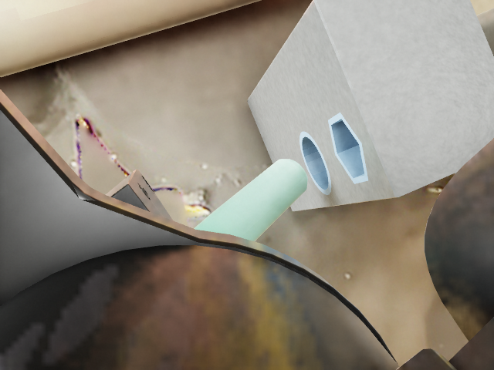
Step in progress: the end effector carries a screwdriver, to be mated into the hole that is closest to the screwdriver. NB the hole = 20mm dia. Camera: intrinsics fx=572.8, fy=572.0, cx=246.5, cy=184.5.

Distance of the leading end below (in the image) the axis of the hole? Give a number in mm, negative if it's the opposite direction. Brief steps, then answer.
Leading end at (298, 169), hole at (314, 163)
Gap along the axis ≈ 8.0 mm
Pushed straight in, it lands at (319, 161)
Its miss has a component of 0.4 px toward the top of the picture
Scale that way ≈ 2.87 px/mm
Offset = 0.4 / 2.87 = 0.1 mm
=> -0.1
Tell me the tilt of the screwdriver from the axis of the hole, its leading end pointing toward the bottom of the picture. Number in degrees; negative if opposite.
-17
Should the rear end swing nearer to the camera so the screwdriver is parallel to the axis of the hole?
No
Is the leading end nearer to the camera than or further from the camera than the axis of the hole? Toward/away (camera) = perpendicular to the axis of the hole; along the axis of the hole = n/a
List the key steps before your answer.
Leading end at (298, 169), hole at (314, 163)
Gap along the axis ≈ 8.0 mm
Pushed straight in, it lands at (319, 161)
Its miss has a component of 4.8 px nearer to the camera
Scale that way ≈ 0.83 px/mm
Offset = 4.8 / 0.83 = 5.8 mm
=> Nearer
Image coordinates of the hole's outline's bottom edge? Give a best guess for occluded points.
(325, 189)
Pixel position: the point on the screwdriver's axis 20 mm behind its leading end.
(257, 205)
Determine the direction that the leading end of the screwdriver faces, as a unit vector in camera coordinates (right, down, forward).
[0.70, -0.59, 0.40]
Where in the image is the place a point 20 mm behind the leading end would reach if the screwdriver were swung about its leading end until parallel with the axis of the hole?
(244, 191)
